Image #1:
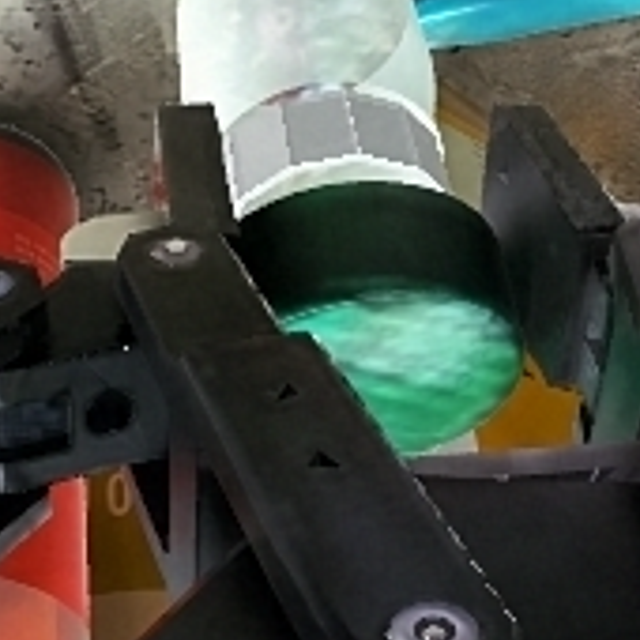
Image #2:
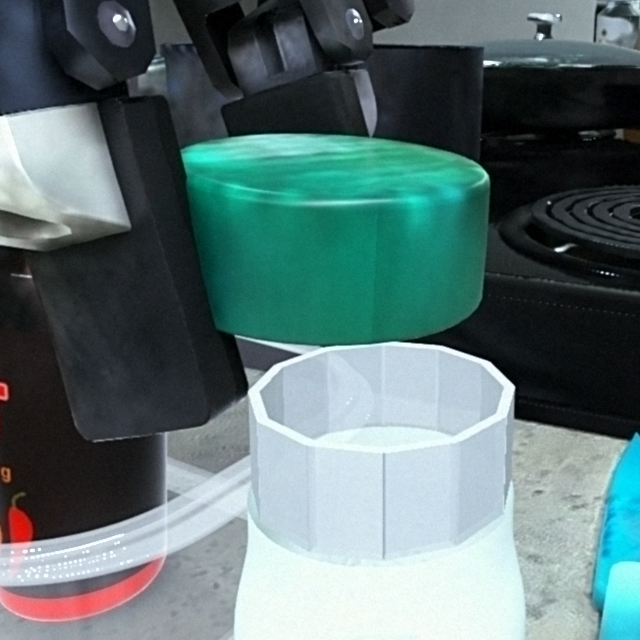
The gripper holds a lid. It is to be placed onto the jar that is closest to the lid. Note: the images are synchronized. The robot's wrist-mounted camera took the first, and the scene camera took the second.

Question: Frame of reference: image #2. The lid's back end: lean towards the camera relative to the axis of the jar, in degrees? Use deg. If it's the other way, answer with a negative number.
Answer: 2
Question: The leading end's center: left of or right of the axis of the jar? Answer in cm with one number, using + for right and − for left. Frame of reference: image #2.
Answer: -0.7
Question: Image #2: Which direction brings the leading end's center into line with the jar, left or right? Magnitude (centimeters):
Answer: 0.7 cm right
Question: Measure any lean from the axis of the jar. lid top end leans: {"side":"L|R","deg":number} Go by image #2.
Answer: {"side":"R","deg":3}
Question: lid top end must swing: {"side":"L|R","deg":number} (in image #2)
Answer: {"side":"L","deg":3}
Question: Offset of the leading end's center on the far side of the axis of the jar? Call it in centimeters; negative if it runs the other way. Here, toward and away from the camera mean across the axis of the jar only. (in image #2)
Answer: 0.2
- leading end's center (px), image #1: [348, 281]
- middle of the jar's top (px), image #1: [337, 245]
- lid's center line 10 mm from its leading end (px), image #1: [359, 342]
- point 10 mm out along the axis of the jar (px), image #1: [347, 296]
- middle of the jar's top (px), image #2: [383, 388]
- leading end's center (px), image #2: [327, 287]
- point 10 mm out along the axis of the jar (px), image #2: [383, 319]
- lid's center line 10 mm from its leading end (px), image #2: [331, 216]
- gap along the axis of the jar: 1.4 cm
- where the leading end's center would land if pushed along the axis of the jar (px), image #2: [329, 383]
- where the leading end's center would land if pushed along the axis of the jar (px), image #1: [334, 208]
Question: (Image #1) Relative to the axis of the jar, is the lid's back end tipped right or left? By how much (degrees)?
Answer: 1 deg left
